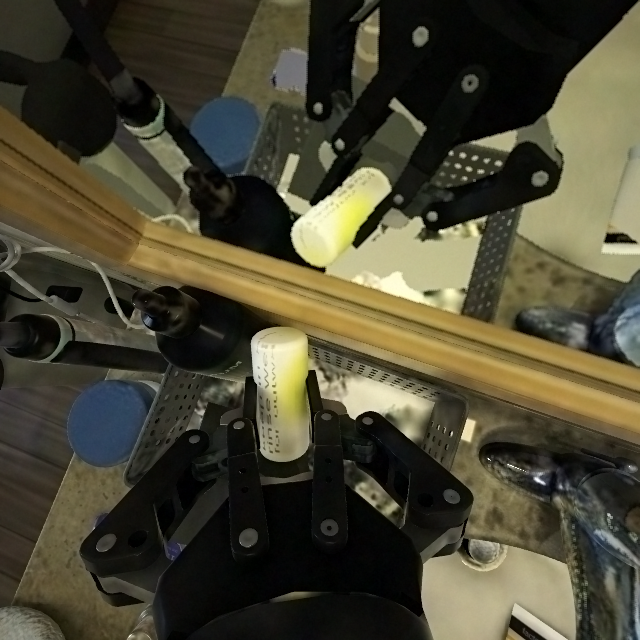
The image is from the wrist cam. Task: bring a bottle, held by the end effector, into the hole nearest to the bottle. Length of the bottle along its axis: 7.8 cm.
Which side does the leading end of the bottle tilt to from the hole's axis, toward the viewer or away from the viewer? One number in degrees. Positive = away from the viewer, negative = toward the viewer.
13

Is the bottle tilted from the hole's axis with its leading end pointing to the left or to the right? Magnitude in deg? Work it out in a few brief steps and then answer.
Leading end at (284, 447)
50 mm back along its center line: (280, 378)
If it were straight, that would be at (314, 378)
The difference has a component of 30.8 px to the left
At about 1.68 px/mm, that's 30.8 / 1.68 = 18.3 mm
Its back end leans asin(18.3 / 50) = 21° that way, so its leading end points to the right
So: right, 21°

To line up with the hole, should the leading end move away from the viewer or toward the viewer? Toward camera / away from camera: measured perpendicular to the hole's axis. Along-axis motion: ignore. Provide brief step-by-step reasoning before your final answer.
Leading end at (284, 447), hole at (276, 464)
Gap along the axis ≈ 14.7 mm
Pushed straight in, it lands at (276, 466)
Its miss has a component of 2.0 px toward the viewer
Scale that way ≈ 0.95 px/mm
Offset = 2.0 / 0.95 = 2.1 mm
So: away

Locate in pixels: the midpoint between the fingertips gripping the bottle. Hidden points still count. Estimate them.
(282, 386)

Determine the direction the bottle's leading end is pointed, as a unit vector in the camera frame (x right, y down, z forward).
[0.02, 0.93, 0.36]

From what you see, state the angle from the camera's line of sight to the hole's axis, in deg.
56°

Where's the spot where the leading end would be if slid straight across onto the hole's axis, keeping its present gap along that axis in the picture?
(284, 445)
